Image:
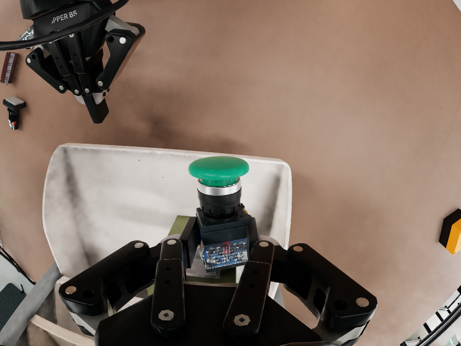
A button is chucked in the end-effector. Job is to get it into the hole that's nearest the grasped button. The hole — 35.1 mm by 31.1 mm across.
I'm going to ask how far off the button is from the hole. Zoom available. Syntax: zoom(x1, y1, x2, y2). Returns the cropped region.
zoom(160, 120, 350, 310)
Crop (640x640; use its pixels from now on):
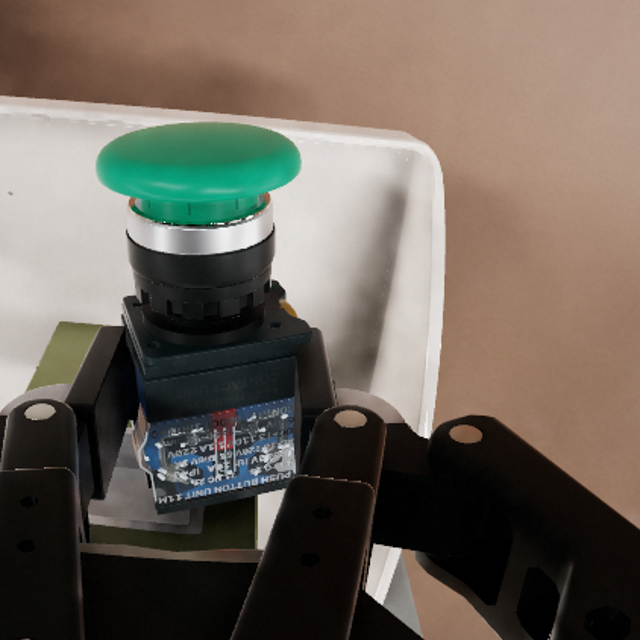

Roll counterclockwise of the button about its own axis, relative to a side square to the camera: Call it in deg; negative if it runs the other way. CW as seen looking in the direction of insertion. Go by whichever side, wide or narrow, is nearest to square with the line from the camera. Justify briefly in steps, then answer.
Across its leading end, its midline runs from (144, 475) to (274, 450)
Square to the camera, that would run from (143, 465) to (278, 459)
So it's rolled about 14° counterclockwise
So: +14

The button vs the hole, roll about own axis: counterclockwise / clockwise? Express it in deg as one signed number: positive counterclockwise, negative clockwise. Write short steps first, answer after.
Across its leading end, its midline runs from (144, 475) to (274, 450)
Matched to the hole, that would run from (143, 461) to (278, 463)
So it's rolled about 19° counterclockwise
So: +19

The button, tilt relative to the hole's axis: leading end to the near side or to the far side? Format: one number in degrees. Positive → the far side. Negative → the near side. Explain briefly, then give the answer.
If it were straight, the button would be seen about 49° from end-on
It's seen about 50° from end-on
Its rear end leans 50 - 49 = 1° to the far side, so its leading end points to the near side
So: -1

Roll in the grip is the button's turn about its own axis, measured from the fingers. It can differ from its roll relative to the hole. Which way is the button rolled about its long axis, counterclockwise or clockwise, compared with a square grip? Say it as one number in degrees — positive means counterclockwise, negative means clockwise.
+19

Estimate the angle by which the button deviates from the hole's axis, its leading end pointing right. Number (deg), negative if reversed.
+5

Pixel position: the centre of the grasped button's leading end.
(210, 463)

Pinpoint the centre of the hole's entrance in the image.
(121, 473)

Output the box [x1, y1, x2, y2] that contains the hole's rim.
[34, 426, 198, 525]

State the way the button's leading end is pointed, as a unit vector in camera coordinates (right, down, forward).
[0.02, 0.95, 0.30]

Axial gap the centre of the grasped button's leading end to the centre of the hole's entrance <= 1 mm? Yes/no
no

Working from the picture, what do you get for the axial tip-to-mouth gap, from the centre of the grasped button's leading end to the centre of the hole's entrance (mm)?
5.4

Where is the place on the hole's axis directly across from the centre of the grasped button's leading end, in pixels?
(120, 456)

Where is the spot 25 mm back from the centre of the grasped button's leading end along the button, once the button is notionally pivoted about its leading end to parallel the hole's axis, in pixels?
(216, 377)

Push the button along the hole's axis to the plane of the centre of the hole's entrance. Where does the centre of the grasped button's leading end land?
(209, 479)
